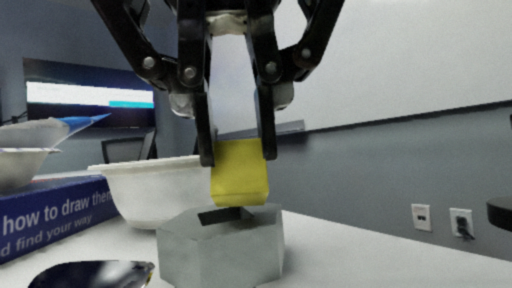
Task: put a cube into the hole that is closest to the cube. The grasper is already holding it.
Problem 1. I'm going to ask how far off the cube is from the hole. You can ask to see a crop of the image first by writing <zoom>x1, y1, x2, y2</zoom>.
<zoom>110, 78, 320, 288</zoom>
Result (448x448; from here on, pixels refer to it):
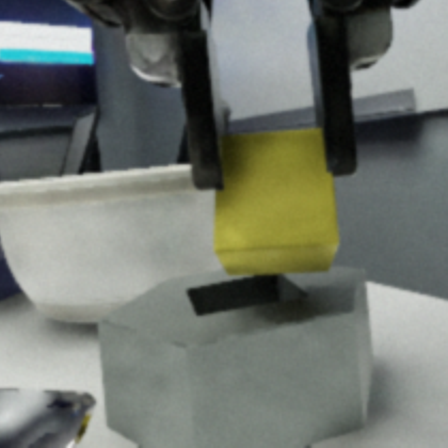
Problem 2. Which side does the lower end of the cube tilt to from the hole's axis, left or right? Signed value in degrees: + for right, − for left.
-4
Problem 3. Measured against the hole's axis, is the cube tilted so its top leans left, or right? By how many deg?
4° right
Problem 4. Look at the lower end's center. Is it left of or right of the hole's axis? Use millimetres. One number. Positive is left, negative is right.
-10
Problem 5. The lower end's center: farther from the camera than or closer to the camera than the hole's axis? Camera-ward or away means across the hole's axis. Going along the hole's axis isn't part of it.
Closer
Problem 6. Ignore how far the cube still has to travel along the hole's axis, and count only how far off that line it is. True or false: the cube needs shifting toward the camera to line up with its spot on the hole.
False
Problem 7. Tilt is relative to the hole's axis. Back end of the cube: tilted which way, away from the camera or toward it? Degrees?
Away from the camera, 24°
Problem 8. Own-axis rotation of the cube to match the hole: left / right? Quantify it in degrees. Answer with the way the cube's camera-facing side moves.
16° right
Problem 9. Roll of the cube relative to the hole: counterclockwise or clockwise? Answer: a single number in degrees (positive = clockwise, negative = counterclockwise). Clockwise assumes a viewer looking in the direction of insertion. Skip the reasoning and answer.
16
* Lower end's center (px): (277, 262)
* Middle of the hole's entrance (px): (243, 291)
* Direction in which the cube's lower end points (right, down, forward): [0.06, 0.90, -0.43]
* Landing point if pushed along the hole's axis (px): (282, 305)
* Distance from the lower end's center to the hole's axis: 20 mm
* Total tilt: 25°
